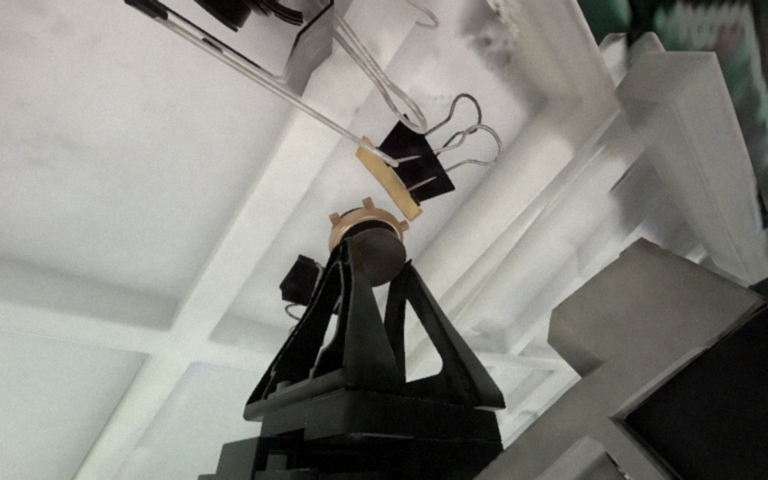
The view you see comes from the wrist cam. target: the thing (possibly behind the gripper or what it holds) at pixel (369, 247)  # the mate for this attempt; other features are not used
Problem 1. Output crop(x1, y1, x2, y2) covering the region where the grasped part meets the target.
crop(300, 180, 430, 310)
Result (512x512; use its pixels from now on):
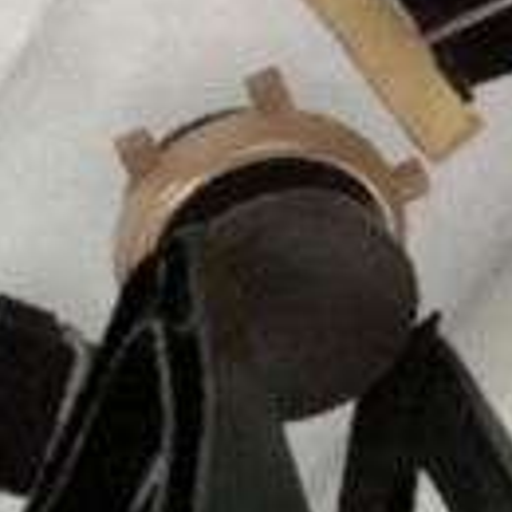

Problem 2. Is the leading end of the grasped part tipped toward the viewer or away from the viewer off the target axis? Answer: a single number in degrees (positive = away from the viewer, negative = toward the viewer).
-1

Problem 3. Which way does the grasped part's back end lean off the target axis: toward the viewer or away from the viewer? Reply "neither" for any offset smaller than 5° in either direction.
neither

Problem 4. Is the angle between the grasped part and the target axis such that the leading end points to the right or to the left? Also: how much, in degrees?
0°

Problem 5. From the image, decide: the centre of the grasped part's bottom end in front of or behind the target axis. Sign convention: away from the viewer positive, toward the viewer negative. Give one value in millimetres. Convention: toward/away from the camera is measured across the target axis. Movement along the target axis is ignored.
+2.3

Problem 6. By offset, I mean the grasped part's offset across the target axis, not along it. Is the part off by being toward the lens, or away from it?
Away from the lens, 2.3 mm.

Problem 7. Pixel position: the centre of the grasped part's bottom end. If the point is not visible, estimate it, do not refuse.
[284, 296]

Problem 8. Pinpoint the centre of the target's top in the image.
[272, 267]

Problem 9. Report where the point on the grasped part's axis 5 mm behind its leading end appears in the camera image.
[294, 318]

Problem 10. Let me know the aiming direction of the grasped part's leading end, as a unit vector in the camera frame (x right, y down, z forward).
[-0.30, -0.54, 0.79]

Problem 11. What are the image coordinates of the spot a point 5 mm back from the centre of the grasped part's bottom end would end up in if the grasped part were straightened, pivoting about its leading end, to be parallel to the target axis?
[294, 318]

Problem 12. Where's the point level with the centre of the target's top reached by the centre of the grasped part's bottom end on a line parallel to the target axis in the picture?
[276, 280]
